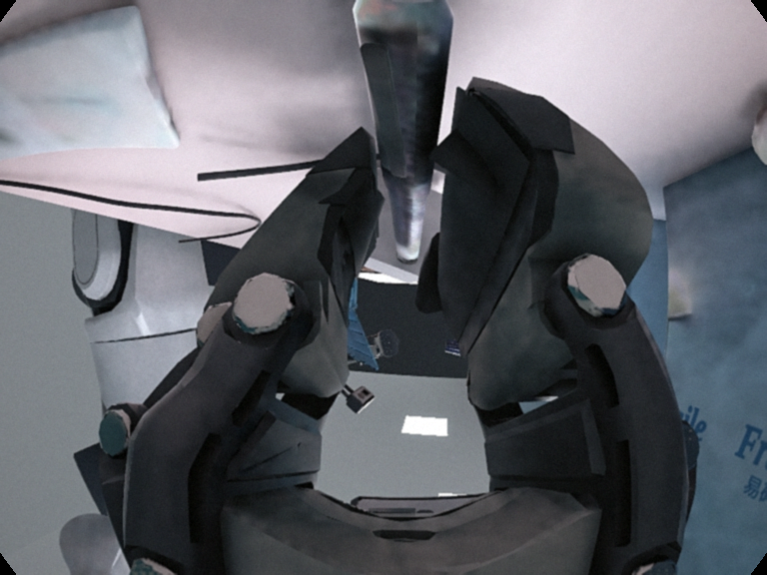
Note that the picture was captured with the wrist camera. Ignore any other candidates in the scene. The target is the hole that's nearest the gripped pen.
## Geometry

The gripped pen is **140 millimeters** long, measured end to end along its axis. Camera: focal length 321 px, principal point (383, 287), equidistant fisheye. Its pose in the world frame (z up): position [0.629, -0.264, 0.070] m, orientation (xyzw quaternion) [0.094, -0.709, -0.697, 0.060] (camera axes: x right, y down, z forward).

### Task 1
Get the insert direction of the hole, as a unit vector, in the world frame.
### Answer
[-0.09, 1.00, 0.00]
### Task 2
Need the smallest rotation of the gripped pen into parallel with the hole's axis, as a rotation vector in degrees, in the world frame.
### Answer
[-6, 0, -12]
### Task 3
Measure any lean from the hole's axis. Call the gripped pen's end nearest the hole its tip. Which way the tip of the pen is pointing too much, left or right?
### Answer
It points too much to the right.
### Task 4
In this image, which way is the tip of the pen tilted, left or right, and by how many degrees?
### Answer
Right, 12.0 degrees
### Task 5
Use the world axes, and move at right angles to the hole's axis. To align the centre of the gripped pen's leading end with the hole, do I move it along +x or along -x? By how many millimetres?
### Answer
0.0 mm
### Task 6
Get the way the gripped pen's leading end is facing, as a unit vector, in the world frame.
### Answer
[-0.30, 0.95, 0.10]
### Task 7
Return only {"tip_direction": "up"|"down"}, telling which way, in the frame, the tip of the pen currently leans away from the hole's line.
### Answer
{"tip_direction": "down"}
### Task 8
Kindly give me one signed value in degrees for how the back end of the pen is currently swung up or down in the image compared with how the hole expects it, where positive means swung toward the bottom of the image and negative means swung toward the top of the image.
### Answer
-6.3°
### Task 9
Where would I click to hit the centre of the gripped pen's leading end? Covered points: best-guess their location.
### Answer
(407, 257)
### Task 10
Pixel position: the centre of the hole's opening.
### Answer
(406, 257)
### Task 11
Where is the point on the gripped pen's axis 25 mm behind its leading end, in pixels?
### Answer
(407, 244)
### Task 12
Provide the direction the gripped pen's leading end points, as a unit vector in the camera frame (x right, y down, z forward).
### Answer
[0.08, 0.12, 0.99]
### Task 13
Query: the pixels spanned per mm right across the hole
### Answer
1.9
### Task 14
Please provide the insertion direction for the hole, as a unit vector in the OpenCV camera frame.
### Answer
[-0.13, 0.02, 0.99]
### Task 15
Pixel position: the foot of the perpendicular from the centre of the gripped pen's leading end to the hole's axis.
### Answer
(407, 256)
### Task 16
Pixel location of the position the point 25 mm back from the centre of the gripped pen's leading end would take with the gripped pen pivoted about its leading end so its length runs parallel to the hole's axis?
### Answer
(419, 250)
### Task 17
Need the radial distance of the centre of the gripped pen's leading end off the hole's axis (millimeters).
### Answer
0.1
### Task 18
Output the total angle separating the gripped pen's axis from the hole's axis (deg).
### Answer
13.6
